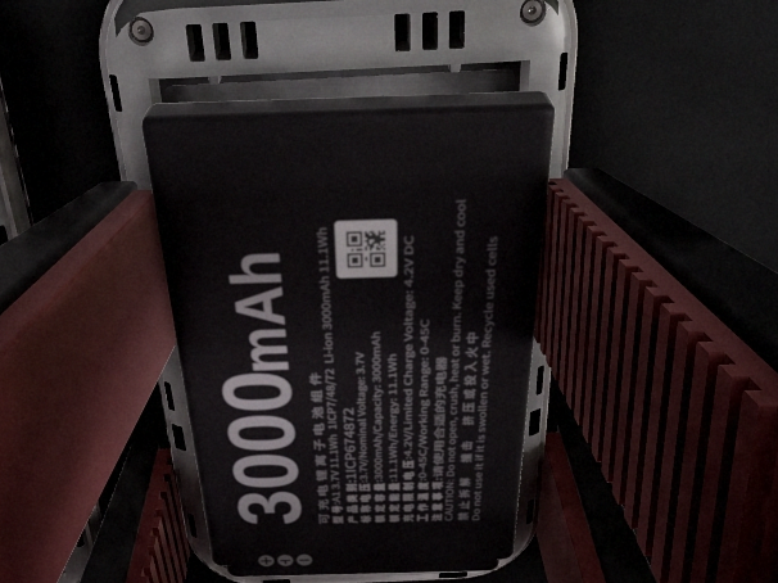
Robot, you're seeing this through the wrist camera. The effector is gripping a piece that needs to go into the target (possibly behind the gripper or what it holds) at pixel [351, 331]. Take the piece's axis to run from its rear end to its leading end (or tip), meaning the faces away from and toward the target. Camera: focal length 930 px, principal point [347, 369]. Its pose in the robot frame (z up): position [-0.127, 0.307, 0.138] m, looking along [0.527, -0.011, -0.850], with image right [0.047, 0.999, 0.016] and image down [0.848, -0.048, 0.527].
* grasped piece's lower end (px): [355, 356]
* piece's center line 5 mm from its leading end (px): [356, 376]
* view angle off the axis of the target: 29.5 deg
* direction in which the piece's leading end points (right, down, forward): [0.00, -0.56, 0.83]
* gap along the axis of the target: 8 mm
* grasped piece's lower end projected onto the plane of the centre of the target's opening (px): [354, 330]
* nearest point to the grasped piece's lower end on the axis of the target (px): [352, 356]
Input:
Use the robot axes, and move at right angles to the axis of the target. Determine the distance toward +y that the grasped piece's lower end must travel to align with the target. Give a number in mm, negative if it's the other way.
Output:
0
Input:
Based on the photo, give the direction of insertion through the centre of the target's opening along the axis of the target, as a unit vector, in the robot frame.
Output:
[0.00, 0.00, -1.00]
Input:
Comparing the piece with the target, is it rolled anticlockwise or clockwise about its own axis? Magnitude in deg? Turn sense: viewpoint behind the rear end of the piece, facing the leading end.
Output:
clockwise, 0.8 deg
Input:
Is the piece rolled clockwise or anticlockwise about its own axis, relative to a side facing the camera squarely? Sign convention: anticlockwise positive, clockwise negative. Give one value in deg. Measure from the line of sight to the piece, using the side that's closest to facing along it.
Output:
+0.9
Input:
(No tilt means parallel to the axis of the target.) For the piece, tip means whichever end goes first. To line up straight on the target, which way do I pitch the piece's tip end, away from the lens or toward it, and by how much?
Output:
Away from the lens, 2.5°
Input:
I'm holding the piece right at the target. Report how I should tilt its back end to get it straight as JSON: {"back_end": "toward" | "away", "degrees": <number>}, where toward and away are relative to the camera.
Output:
{"back_end": "toward", "degrees": 2.5}
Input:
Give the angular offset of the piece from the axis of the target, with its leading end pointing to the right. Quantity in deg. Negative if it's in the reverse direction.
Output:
+1.0
